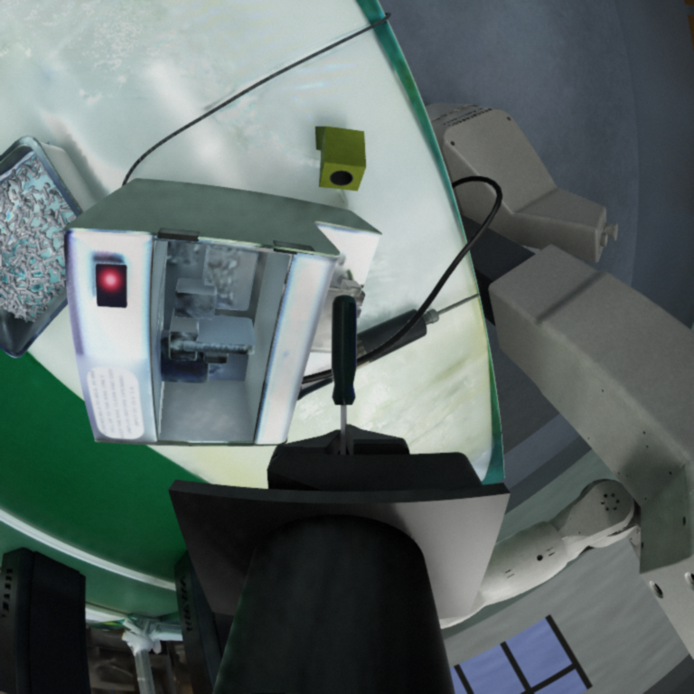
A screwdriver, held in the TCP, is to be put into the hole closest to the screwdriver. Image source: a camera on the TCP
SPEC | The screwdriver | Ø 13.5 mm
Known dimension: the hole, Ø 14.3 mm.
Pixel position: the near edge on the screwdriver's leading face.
(344, 293)

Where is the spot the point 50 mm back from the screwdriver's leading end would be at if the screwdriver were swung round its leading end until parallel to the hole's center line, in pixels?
(344, 385)

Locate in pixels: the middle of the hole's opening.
(341, 178)

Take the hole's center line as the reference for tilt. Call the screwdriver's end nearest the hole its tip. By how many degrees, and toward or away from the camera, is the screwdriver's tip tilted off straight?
10 degrees, toward the camera.

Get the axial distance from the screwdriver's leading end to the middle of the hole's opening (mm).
87.0 mm

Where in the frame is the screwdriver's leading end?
(344, 295)

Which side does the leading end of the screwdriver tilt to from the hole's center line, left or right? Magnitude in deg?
0 degrees

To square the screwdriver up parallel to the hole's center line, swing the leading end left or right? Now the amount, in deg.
0 degrees

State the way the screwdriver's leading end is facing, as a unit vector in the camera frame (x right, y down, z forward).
[0.00, -1.00, 0.08]
